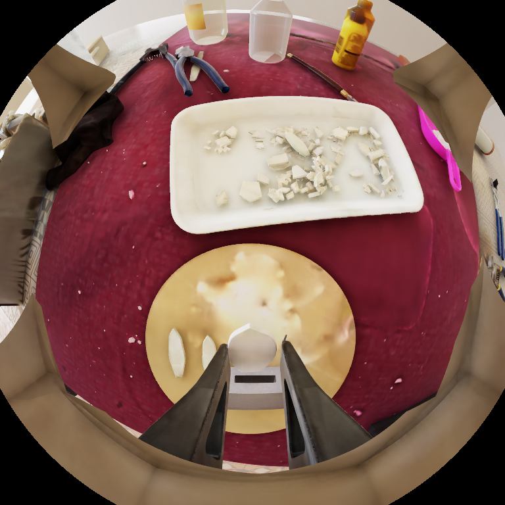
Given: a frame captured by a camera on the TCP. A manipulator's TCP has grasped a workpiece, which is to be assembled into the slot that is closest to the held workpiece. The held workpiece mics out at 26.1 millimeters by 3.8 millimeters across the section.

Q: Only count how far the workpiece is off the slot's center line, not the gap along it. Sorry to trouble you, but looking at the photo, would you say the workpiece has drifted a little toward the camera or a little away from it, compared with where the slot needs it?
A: toward
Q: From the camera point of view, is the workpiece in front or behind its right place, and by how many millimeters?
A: In front, 5 mm
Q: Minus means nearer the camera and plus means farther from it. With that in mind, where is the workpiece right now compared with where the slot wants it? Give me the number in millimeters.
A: -5 mm
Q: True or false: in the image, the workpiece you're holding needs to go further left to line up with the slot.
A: False
